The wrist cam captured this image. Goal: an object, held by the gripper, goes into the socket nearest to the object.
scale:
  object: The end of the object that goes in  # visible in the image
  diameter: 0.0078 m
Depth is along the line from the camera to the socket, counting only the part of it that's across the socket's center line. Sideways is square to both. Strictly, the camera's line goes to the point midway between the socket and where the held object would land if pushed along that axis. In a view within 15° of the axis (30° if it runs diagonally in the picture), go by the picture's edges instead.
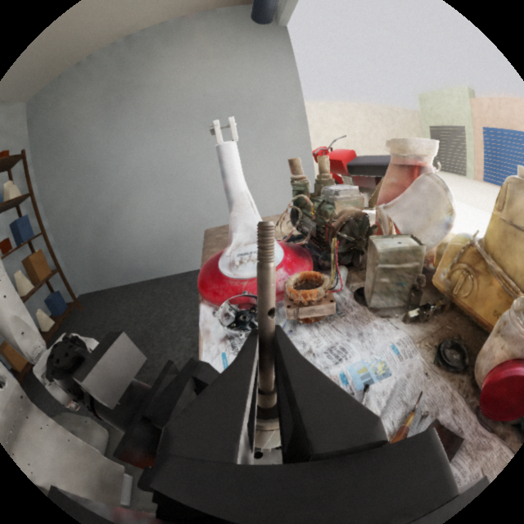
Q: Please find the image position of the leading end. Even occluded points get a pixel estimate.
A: (266, 449)

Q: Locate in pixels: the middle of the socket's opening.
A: (257, 454)

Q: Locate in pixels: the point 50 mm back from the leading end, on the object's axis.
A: (266, 415)

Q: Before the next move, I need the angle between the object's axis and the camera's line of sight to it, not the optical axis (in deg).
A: 28.6°

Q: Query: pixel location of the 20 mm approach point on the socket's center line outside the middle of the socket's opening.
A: (252, 449)

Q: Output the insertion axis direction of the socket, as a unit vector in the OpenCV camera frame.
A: [0.17, 0.88, 0.45]

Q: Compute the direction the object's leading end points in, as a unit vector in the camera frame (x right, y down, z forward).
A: [0.01, 0.98, 0.21]

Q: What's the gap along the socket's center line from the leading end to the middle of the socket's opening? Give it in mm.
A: Unclear at this size: about 0 to 8 mm. A closer look would settle it.

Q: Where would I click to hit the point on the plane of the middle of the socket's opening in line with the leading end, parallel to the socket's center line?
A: (267, 450)

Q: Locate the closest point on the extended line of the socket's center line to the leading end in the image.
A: (256, 453)

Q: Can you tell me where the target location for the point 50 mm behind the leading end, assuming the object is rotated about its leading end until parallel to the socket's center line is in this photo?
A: (253, 432)

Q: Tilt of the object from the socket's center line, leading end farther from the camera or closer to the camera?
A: closer

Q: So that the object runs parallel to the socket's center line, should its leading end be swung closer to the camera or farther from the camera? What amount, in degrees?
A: farther, 7.2°

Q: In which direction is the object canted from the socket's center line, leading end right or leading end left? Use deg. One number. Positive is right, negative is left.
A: -15.8

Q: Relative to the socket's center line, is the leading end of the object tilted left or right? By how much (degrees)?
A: left, 15.8°
